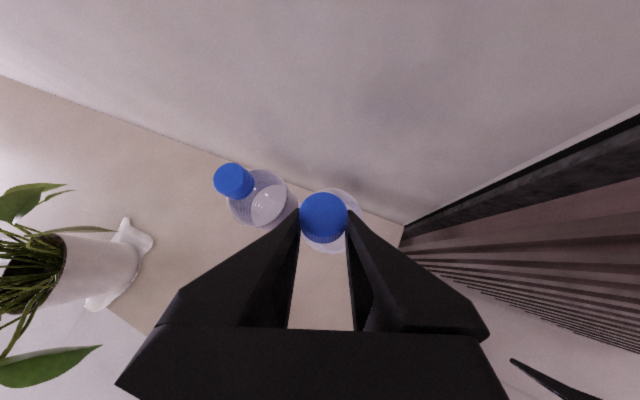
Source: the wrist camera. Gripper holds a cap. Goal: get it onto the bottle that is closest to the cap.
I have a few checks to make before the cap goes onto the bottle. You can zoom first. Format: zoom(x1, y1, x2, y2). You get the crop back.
zoom(290, 170, 410, 290)
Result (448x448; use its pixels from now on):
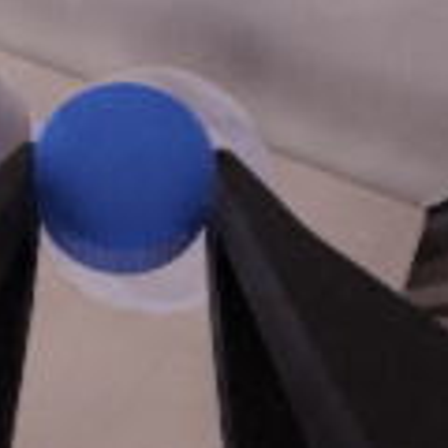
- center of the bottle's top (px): [127, 138]
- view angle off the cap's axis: 22 deg
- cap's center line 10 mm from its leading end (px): [124, 165]
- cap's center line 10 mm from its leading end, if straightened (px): [116, 178]
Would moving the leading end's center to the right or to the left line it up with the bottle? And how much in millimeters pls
1.2 mm left
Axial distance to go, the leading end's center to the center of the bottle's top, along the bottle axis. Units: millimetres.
Can't tell exactly at this size: roughly 8 to 23 mm. A closer look would settle it.
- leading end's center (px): [123, 189]
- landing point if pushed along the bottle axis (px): [133, 205]
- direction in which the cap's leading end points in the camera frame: [0.00, 0.47, 0.88]
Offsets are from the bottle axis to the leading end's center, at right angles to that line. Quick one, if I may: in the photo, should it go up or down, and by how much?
Up, 13.7 mm
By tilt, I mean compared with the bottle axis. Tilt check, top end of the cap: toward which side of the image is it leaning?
Right
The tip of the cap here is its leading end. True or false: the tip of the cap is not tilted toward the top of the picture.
True
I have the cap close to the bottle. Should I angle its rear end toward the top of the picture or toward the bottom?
Bottom
